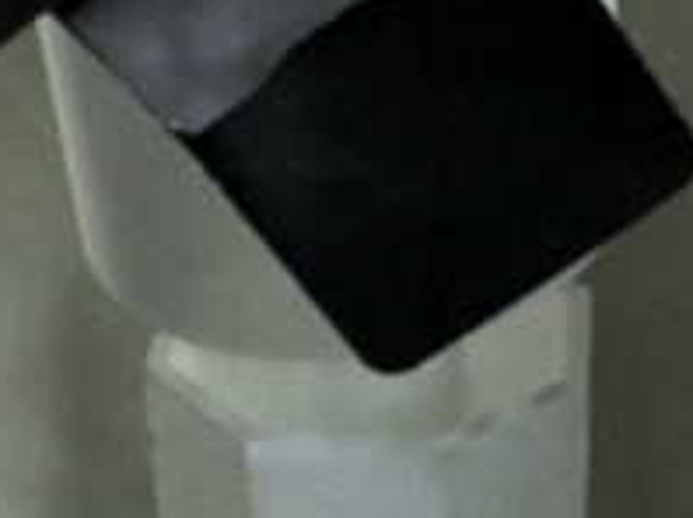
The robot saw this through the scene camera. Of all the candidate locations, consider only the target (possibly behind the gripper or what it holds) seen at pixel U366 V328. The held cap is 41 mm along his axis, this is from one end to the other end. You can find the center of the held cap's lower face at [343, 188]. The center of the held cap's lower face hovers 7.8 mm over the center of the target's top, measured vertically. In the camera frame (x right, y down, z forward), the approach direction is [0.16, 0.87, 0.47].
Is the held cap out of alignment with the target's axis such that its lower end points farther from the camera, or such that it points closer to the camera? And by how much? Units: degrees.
8° farther
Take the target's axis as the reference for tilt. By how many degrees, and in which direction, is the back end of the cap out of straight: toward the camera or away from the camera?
8°, toward the camera
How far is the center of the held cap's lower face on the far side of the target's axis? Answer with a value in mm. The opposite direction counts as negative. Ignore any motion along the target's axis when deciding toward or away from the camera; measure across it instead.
+5.6
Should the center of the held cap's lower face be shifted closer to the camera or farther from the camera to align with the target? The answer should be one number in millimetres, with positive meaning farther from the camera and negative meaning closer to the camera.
-5.6
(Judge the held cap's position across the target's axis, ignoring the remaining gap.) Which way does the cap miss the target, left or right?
left
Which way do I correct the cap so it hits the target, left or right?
right
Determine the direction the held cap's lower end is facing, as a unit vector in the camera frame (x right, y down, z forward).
[0.26, 0.78, 0.57]
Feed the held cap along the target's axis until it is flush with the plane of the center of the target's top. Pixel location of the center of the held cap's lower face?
[348, 287]
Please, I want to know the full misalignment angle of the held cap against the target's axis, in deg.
9
